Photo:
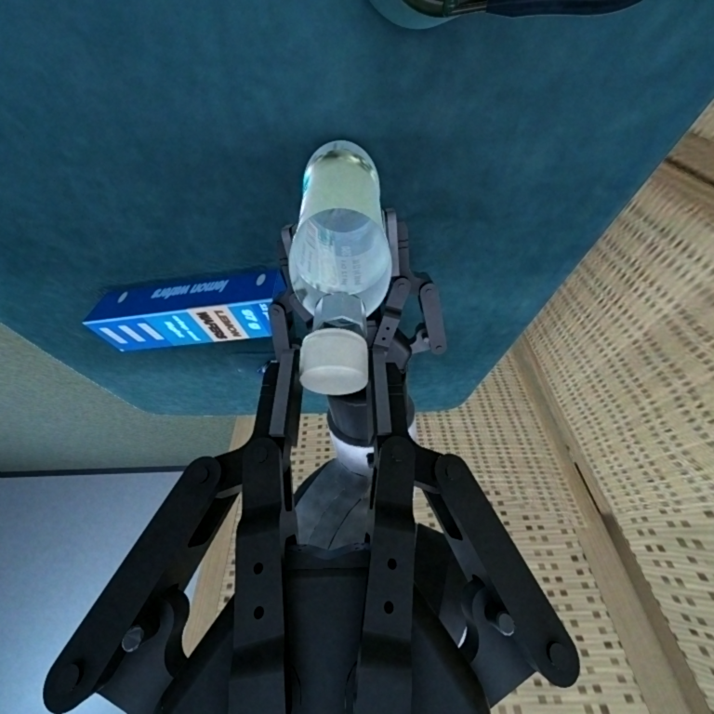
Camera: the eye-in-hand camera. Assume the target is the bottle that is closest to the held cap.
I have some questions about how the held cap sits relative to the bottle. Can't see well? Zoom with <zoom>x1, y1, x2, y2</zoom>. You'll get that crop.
<zoom>290, 300, 400, 410</zoom>
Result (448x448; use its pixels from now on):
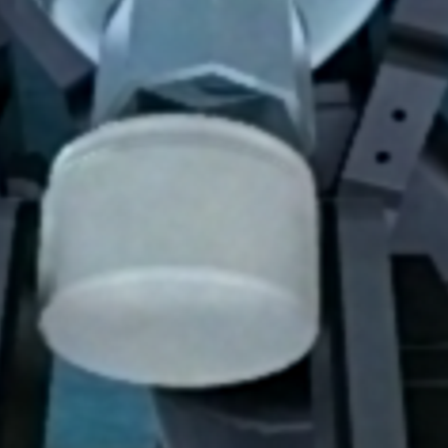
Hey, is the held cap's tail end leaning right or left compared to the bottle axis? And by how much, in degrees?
1° left
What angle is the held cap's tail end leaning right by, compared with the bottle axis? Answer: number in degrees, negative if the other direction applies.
-1
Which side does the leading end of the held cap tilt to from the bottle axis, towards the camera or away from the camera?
Towards
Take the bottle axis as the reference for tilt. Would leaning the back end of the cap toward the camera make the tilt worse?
No
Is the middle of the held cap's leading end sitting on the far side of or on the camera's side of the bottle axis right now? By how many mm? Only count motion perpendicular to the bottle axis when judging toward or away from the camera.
4 mm to the far side
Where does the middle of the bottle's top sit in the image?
(204, 142)
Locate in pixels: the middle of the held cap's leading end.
(183, 187)
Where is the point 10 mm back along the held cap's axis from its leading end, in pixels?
(180, 265)
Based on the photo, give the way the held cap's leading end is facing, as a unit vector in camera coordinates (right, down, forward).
[-0.01, -0.87, 0.48]
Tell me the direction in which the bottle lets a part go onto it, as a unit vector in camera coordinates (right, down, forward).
[-0.03, -0.81, 0.58]
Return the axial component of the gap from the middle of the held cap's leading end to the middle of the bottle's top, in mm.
4
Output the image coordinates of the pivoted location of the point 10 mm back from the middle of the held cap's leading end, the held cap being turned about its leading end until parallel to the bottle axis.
(181, 259)
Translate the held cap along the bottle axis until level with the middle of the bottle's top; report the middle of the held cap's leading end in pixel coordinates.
(184, 161)
